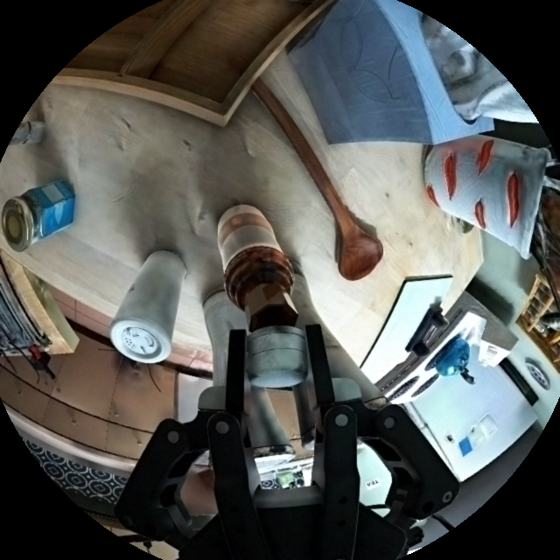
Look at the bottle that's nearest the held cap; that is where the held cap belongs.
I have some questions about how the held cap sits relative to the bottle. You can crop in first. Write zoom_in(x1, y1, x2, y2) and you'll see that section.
zoom_in(200, 250, 340, 390)
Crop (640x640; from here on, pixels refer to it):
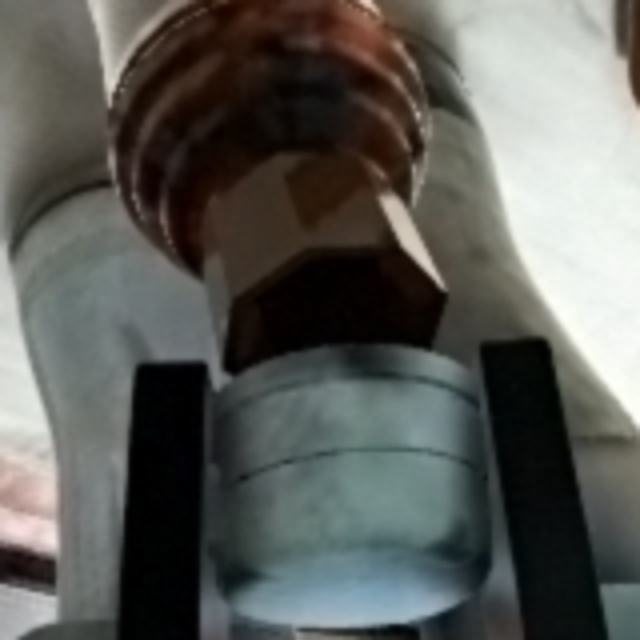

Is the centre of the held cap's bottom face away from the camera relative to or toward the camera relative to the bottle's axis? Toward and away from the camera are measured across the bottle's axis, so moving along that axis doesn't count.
away

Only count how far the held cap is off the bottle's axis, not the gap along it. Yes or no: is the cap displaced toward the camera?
No

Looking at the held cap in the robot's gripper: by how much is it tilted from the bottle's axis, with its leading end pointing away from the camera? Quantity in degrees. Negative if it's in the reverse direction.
-11

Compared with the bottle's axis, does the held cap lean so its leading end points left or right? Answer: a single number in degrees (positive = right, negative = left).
13

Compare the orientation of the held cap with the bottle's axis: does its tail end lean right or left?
left
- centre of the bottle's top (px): [335, 333]
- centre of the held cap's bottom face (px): [345, 413]
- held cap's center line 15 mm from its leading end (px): [354, 545]
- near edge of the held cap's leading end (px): [313, 343]
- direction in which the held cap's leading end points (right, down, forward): [-0.06, -0.72, 0.69]
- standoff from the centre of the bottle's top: 0.0039 m
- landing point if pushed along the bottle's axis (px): [337, 387]
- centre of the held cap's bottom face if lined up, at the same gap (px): [344, 359]
